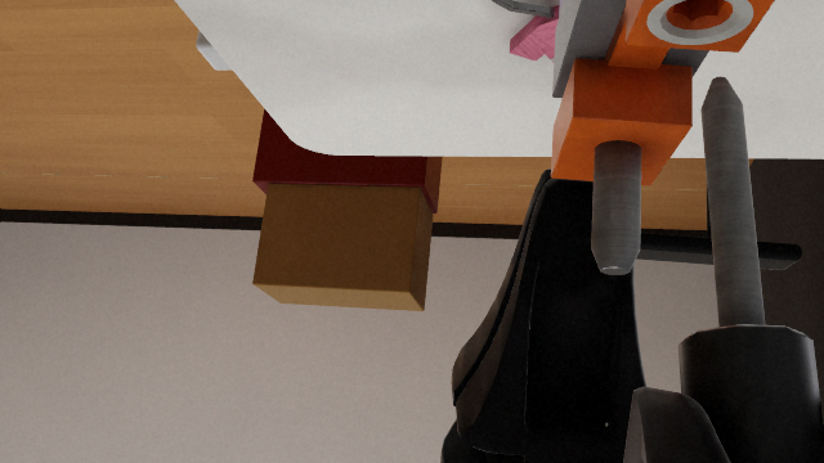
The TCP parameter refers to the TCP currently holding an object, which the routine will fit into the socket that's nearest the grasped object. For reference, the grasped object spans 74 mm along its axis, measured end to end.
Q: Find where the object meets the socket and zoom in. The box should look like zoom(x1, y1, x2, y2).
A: zoom(484, 0, 824, 340)
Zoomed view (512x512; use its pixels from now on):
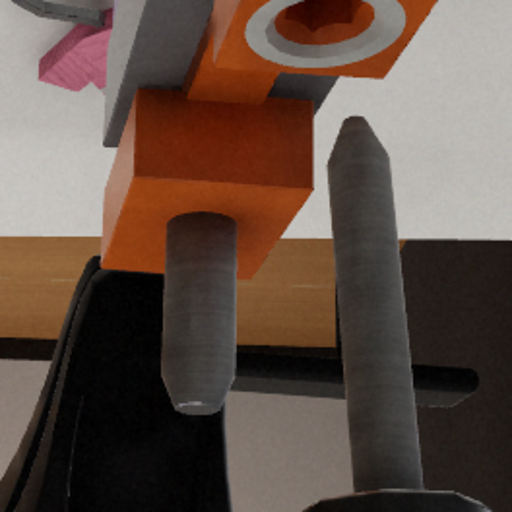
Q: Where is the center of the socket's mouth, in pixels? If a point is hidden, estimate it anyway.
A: (323, 28)
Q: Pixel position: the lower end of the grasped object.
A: (353, 118)
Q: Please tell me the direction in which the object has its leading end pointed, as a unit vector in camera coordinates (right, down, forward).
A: [0.04, -0.95, 0.32]
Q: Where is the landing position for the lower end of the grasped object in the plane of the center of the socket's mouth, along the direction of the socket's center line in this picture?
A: (353, 64)
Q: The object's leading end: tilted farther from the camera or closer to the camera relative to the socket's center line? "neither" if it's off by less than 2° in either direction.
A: neither
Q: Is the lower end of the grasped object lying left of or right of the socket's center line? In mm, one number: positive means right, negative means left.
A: 2.7
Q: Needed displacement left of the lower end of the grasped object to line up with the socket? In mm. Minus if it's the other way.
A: 2.7
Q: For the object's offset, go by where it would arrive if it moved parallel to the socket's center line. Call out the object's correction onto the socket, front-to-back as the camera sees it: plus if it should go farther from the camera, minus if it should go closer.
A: -7.3 mm
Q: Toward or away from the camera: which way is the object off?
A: Away from the camera
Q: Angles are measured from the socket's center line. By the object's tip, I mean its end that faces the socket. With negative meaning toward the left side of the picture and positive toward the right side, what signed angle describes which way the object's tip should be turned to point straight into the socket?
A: +4°
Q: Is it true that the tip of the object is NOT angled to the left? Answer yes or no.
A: no
